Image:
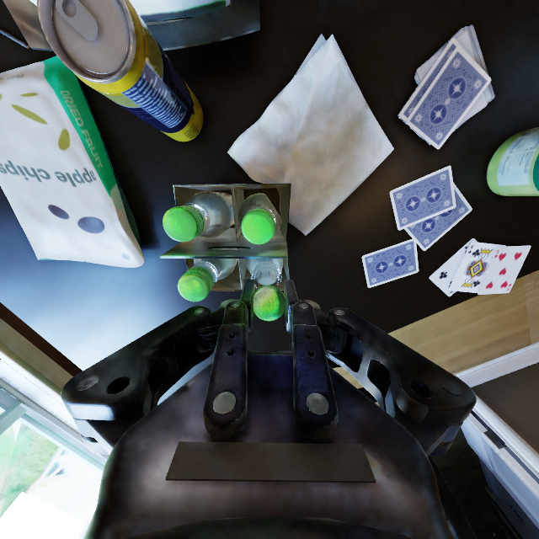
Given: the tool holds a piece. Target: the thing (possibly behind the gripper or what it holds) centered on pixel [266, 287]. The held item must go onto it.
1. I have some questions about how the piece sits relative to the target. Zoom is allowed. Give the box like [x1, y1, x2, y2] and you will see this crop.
[200, 250, 300, 350]
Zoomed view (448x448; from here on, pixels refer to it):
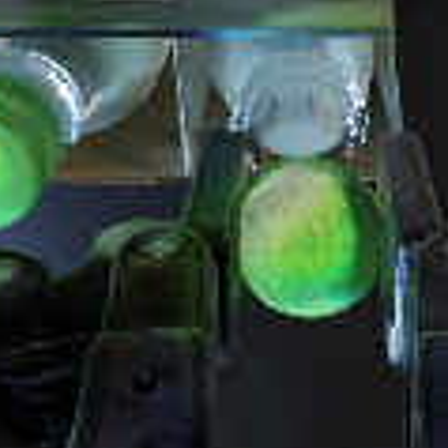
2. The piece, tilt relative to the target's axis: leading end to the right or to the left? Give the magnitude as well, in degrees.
Left, 2°
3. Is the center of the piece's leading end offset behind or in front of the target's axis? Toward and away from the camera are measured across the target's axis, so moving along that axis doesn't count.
Behind
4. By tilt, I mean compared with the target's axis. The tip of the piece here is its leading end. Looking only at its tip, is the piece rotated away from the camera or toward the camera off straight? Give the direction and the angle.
Away from the camera, 23°
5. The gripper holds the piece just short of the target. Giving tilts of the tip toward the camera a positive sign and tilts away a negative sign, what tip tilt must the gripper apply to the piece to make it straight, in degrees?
+23°
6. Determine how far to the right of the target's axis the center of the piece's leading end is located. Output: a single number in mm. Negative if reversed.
0.9
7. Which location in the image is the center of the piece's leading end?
[307, 227]
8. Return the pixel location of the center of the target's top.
[300, 166]
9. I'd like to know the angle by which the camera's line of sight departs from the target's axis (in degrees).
26°
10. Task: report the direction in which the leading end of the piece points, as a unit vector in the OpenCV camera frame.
[-0.05, 0.05, 1.00]
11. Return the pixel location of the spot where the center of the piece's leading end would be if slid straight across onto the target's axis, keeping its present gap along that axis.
[300, 186]
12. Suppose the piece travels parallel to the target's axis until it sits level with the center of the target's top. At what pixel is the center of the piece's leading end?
[306, 206]
